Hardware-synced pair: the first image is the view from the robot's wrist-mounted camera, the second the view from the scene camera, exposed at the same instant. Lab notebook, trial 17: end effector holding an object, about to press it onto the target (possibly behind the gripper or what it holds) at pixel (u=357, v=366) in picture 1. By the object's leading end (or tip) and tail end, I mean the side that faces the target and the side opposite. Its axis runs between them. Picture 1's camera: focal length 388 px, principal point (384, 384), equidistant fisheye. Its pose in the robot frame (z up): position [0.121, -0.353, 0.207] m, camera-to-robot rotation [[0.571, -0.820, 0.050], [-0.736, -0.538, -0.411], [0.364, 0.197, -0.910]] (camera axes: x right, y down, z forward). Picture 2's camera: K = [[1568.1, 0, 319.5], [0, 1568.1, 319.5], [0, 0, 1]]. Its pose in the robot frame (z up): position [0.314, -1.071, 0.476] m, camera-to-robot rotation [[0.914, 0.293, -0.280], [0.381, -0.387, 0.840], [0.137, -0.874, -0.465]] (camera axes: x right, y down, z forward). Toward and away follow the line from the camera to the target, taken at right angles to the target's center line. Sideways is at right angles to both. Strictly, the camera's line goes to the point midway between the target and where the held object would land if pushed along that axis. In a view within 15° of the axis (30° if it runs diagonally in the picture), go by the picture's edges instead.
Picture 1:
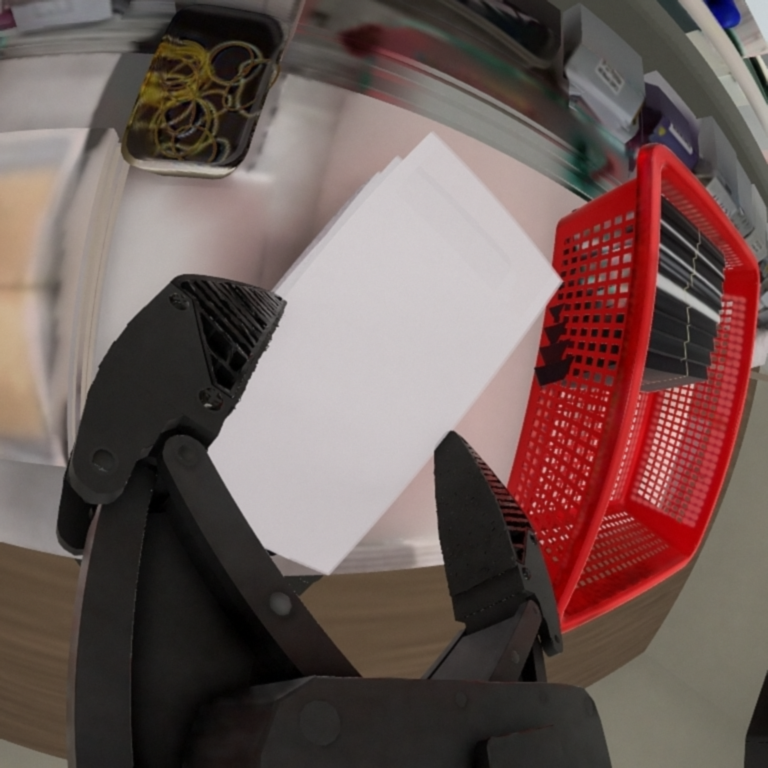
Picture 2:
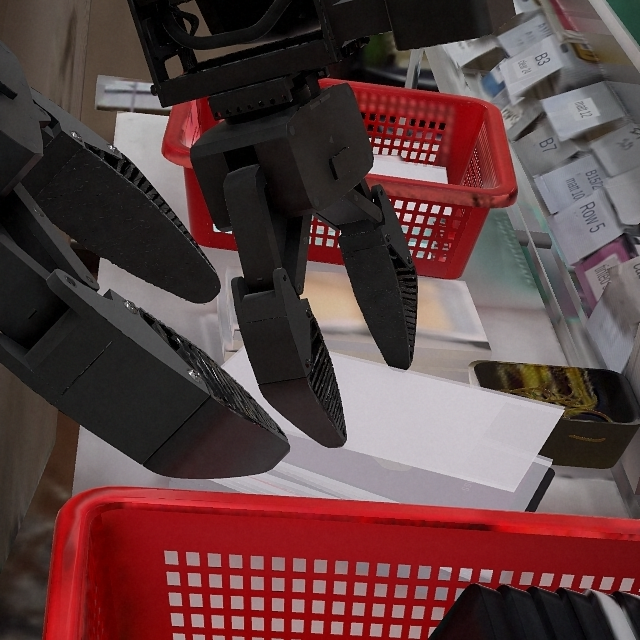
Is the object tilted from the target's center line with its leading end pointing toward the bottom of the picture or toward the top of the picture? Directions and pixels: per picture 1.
up
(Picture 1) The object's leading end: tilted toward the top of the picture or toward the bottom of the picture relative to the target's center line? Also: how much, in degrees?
5.7 deg up
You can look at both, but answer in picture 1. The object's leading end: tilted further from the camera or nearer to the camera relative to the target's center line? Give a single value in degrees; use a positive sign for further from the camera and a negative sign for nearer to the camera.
0.6
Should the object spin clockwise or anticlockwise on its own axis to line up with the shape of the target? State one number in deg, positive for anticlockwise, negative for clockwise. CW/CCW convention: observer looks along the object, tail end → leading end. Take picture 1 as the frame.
1.1
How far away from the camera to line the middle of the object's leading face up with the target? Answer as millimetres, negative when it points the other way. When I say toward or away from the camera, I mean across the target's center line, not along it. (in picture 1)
1
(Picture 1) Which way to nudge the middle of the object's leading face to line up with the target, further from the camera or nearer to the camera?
further
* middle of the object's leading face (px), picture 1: (372, 375)
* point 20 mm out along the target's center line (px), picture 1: (373, 374)
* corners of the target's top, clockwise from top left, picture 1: (397, 154), (520, 277), (326, 558), (164, 478)
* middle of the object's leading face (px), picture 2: (374, 408)
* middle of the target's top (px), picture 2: (368, 445)
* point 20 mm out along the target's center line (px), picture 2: (374, 412)
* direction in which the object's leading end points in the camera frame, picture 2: [-0.04, 0.90, 0.44]
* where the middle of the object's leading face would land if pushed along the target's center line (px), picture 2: (367, 443)
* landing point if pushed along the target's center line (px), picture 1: (355, 366)
